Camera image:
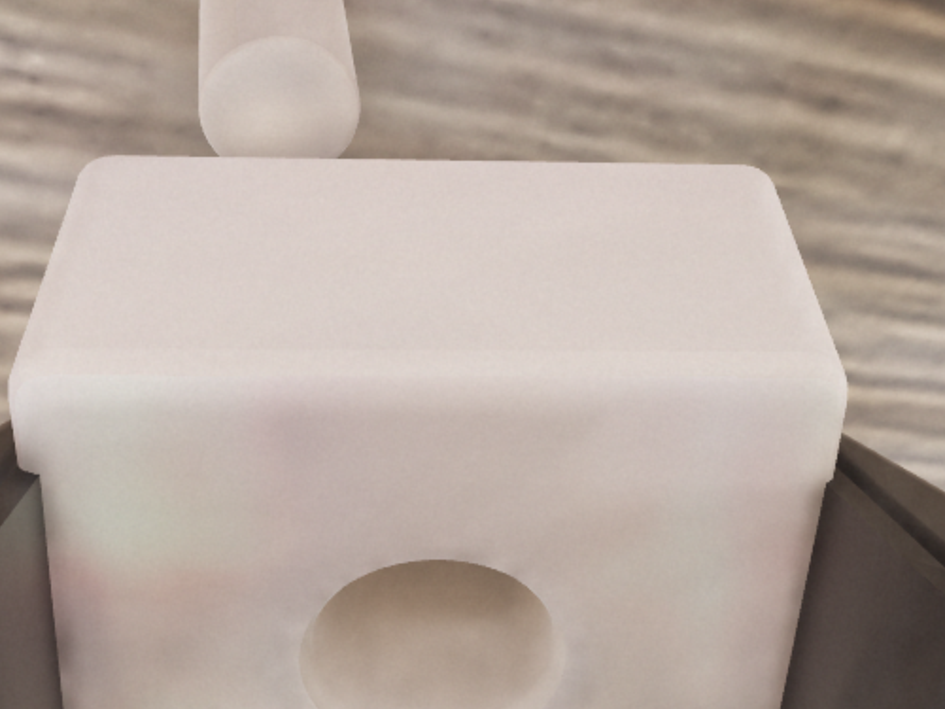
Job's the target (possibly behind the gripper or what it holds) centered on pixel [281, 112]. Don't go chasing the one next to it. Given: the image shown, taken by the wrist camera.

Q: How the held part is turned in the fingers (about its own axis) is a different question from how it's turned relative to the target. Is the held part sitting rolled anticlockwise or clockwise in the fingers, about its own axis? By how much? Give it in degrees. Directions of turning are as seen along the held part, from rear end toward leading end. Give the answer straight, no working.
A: 1.4° anticlockwise

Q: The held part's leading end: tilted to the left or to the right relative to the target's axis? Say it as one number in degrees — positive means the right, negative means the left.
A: +5.5

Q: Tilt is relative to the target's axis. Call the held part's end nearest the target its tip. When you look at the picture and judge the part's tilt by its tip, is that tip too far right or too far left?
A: The tip is too far right.

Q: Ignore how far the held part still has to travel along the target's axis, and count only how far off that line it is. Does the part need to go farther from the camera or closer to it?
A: Closer to the camera, by 7.3 mm.
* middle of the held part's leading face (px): (426,425)
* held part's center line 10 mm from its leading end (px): (429,570)
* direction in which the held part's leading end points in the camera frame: [-0.07, -0.52, 0.85]

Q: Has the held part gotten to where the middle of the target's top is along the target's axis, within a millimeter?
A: no
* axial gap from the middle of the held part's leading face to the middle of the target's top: 19.4 mm
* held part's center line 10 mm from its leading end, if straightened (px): (452,571)
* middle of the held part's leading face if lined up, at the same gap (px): (296,312)
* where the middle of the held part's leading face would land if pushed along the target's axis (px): (390,216)
